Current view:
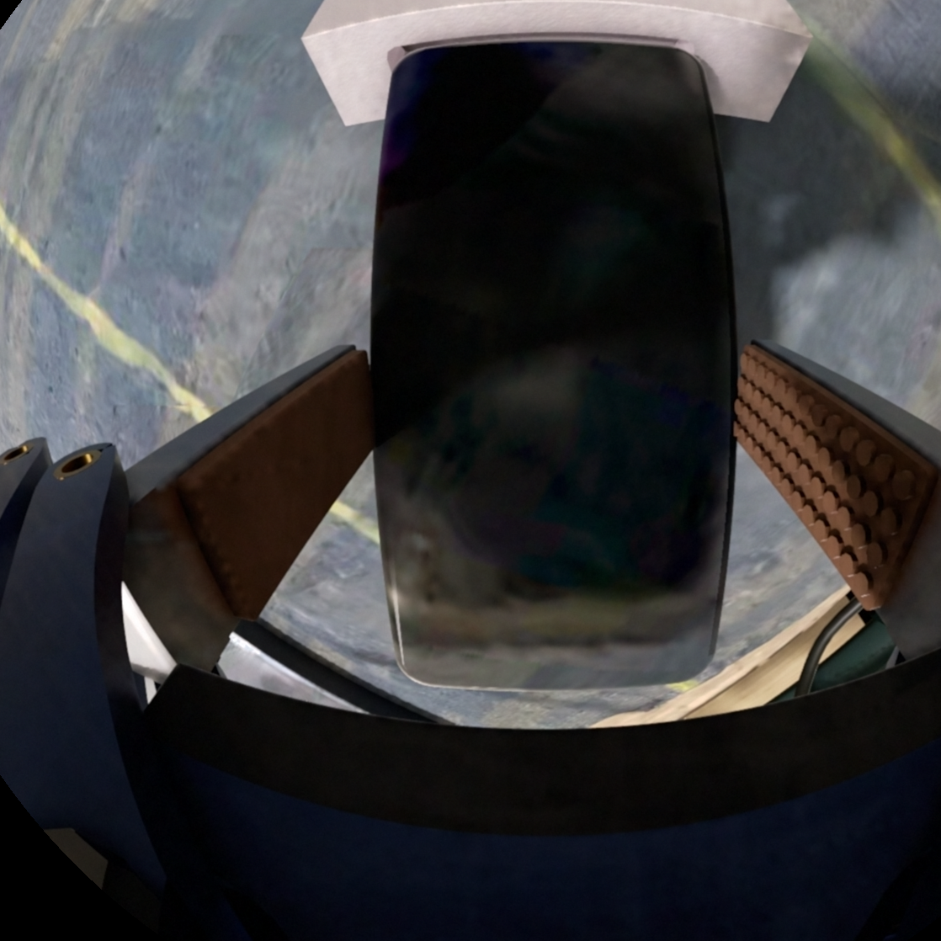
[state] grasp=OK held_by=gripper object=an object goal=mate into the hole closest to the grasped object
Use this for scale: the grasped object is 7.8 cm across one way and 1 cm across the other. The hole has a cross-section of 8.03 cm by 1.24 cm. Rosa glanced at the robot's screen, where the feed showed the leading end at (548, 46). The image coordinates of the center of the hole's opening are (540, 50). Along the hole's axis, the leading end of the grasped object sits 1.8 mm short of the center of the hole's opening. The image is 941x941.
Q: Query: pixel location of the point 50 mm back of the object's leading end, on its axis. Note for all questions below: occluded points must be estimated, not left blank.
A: (552, 219)
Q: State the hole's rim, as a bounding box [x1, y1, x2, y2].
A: [387, 31, 694, 79]
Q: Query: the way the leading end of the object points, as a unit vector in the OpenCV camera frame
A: [-0.01, -1.00, -0.05]
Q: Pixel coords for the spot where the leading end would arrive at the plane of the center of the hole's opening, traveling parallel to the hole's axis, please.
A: (547, 42)
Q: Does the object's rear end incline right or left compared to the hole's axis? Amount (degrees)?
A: Left, 1°
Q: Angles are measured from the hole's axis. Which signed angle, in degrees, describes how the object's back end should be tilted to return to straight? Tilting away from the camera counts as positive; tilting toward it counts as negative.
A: -14°
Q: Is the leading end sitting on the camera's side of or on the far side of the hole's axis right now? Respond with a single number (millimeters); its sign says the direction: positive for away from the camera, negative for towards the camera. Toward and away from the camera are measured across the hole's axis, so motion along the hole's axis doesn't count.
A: -3
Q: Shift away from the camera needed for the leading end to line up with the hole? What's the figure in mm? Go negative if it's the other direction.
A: 3
